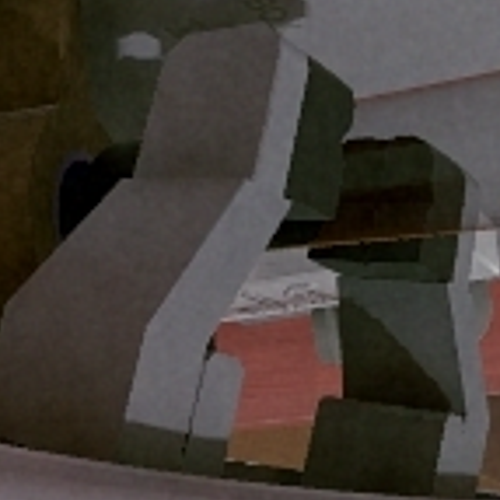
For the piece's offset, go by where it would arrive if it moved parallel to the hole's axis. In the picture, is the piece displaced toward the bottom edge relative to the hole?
No

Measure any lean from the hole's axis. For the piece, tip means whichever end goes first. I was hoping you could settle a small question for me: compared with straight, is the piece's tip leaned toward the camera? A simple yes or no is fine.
No

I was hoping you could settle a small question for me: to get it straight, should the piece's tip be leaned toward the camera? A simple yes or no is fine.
Yes
